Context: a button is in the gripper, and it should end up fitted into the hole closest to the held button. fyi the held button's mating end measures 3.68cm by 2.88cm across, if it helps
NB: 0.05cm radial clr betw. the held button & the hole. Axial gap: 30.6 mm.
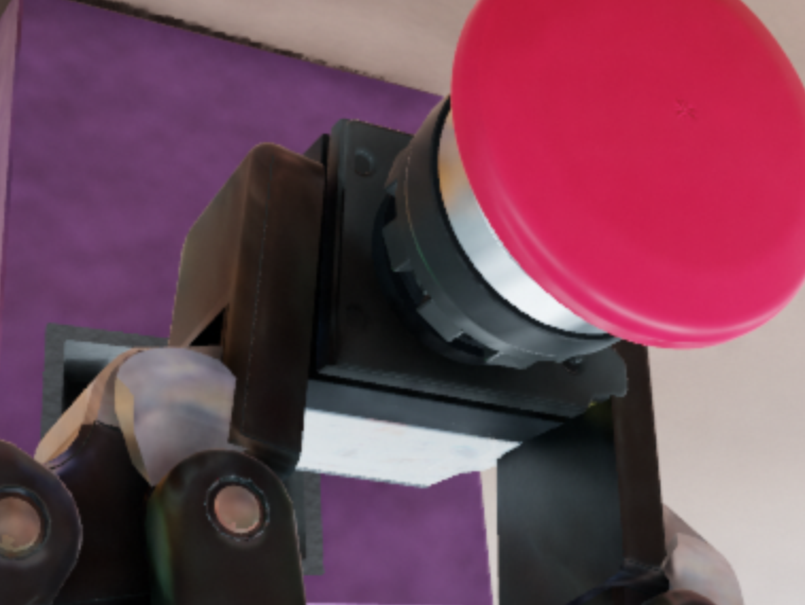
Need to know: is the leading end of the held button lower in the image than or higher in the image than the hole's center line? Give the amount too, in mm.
3.7 mm higher
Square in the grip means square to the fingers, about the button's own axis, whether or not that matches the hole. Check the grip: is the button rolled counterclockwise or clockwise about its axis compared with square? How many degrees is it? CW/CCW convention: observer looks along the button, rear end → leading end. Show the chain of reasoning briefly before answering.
Across its leading end, its midline runs from (309, 474) to (322, 266)
Square in the fingers, that would run from (295, 471) to (335, 270)
So it's rolled about 8° counterclockwise
So: 8 degrees counterclockwise
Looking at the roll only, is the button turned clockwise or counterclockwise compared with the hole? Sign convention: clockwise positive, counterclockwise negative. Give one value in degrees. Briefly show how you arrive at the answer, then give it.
Across its leading end, its midline runs from (309, 474) to (322, 266)
Matched to the hole, that would run from (318, 475) to (314, 265)
So it's rolled about 5° clockwise
So: 5
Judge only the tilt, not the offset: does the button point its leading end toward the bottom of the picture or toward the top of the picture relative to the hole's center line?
up
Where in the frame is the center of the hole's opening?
(187, 451)
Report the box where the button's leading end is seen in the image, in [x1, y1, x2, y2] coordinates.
[189, 242, 425, 490]
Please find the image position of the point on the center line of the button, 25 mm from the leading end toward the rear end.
(401, 308)
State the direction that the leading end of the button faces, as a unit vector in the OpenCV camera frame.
[-0.48, 0.38, 0.79]
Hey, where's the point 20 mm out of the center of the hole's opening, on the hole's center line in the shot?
(247, 410)
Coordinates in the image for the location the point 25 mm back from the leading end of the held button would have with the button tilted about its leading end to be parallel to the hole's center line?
(415, 299)
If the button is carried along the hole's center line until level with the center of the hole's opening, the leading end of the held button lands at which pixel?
(218, 432)
